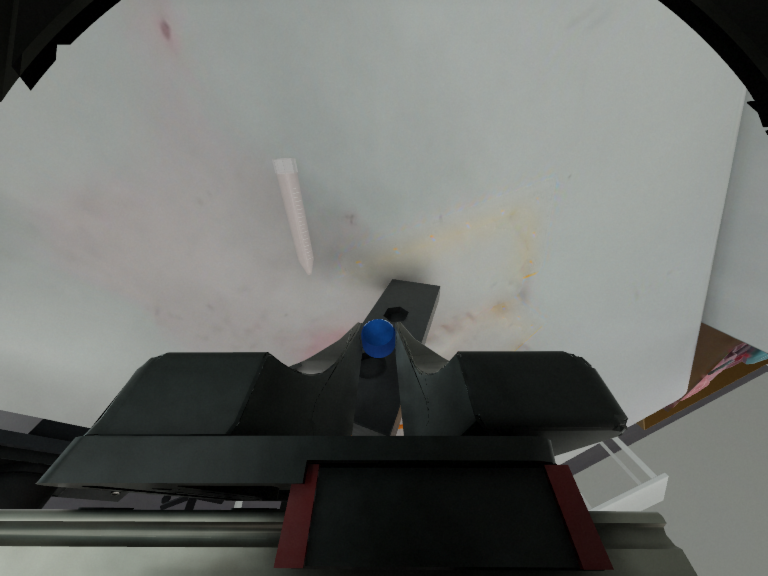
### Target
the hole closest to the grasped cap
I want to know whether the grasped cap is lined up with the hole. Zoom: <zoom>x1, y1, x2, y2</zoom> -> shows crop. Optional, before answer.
<zoom>320, 300, 430, 410</zoom>
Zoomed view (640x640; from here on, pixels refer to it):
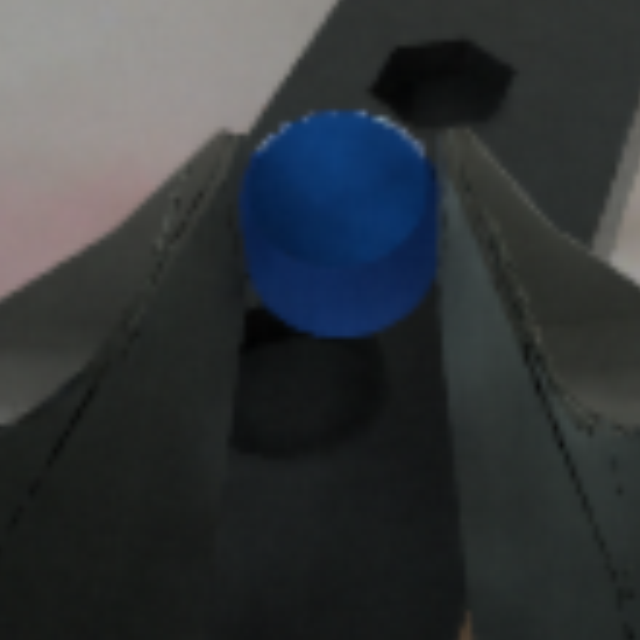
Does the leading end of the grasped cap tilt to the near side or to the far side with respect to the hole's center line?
far side
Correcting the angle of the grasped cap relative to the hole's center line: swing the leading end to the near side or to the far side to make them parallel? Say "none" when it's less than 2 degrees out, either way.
near side
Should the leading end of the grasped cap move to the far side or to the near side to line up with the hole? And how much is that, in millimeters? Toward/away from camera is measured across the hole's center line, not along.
far side, 3.9 mm
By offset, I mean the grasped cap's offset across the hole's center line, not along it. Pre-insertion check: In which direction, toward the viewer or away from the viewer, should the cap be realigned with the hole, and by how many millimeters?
Away from the viewer, 3.9 mm
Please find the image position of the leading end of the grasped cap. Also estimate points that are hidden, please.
x=342, y=246
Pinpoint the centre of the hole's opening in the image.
x=288, y=374
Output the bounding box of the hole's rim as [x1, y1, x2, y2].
[191, 299, 385, 458]
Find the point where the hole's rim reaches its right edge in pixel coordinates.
x=384, y=360
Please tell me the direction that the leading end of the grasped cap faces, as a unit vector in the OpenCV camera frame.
[0.03, 0.67, 0.74]
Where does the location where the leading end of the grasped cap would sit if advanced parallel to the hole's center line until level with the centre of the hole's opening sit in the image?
x=356, y=391
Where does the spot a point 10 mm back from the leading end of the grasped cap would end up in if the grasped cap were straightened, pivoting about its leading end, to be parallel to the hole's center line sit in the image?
x=336, y=179
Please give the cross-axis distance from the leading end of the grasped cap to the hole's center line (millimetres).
8.8 mm
